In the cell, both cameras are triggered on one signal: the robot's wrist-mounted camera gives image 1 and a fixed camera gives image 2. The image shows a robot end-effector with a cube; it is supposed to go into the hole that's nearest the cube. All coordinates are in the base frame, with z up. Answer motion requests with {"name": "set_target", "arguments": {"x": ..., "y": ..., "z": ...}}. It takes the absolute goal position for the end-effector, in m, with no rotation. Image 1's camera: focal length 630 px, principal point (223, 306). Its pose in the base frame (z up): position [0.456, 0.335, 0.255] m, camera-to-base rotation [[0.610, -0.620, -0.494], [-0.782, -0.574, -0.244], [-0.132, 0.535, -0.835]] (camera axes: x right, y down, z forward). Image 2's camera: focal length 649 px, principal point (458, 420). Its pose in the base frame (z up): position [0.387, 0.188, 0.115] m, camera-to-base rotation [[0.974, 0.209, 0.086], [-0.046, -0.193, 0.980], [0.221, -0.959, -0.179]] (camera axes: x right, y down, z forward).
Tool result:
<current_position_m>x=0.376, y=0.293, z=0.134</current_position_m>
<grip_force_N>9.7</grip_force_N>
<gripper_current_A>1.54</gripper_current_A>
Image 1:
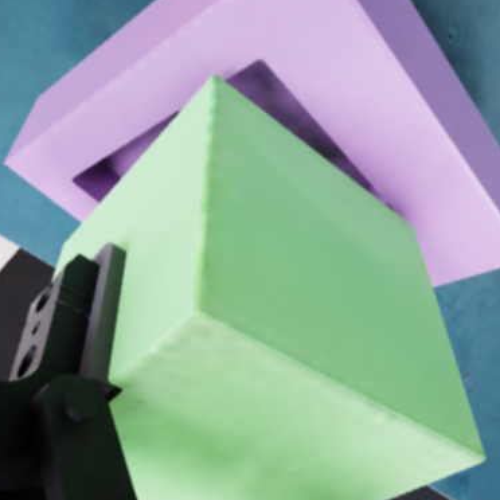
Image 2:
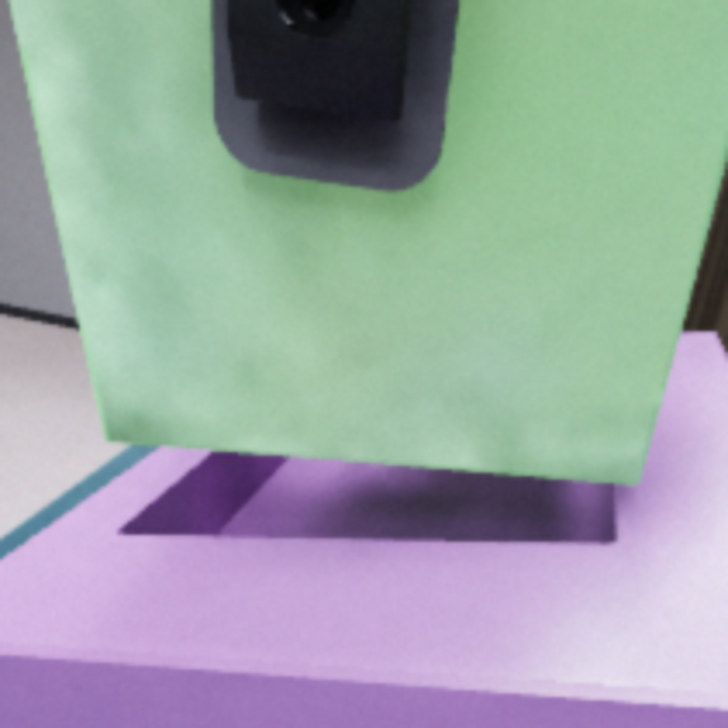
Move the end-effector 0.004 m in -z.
{"name": "set_target", "arguments": {"x": 0.376, "y": 0.293, "z": 0.130}}
